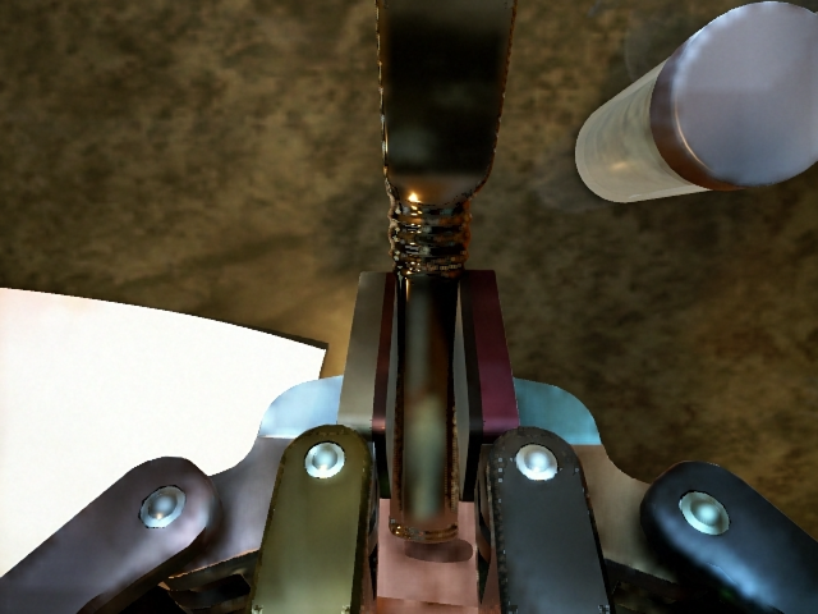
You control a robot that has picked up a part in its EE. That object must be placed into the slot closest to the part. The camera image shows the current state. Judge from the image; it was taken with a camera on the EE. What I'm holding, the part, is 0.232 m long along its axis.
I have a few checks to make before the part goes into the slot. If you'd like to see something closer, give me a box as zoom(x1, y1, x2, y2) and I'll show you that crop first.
zoom(210, 234, 590, 614)
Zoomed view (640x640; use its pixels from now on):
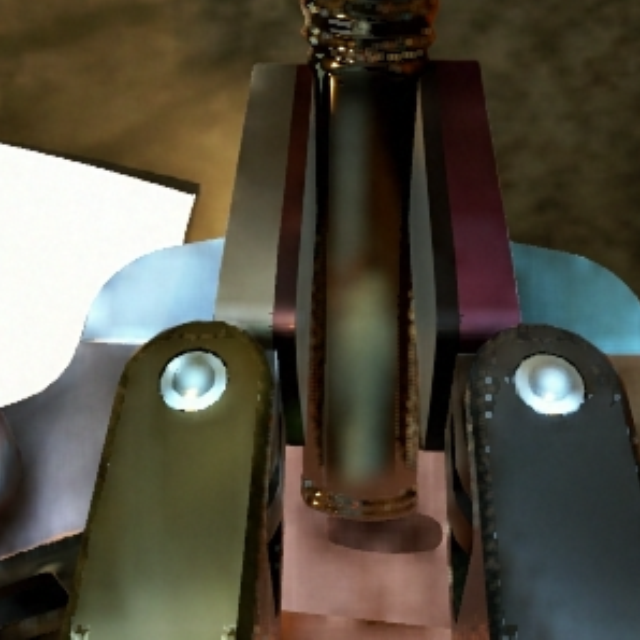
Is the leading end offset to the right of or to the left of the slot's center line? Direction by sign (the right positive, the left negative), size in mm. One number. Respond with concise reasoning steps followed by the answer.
Leading end at (359, 501), slot at (383, 529)
Gap along the axis ≈ 10.7 mm
Pushed straight in, it lands at (359, 540)
Its miss has a component of 23.9 px to the left
Scale that way ≈ 5.27 px/mm
Offset = 23.9 / 5.27 = 4.5 mm
=> -4.5
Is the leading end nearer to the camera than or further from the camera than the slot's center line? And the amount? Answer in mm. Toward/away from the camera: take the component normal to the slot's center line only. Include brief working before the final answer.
Leading end at (359, 501), slot at (383, 529)
Gap along the axis ≈ 10.7 mm
Pushed straight in, it lands at (359, 540)
Its miss has a component of 10.9 px nearer to the camera
Scale that way ≈ 4.67 px/mm
Offset = 10.9 / 4.67 = 2.3 mm
=> Nearer, 2.3 mm
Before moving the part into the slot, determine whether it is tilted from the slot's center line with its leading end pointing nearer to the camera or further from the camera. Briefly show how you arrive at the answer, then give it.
If it were straight, the part would be seen about 39° from end-on
It's seen about 28° from end-on
Its rear end leans 39 - 28 = 11° nearer to the camera, so its leading end points further from the camera
=> Further
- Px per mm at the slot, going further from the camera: 4.6
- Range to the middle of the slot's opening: 18.1 cm
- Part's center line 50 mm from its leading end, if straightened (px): (356, 280)
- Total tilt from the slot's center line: 11°
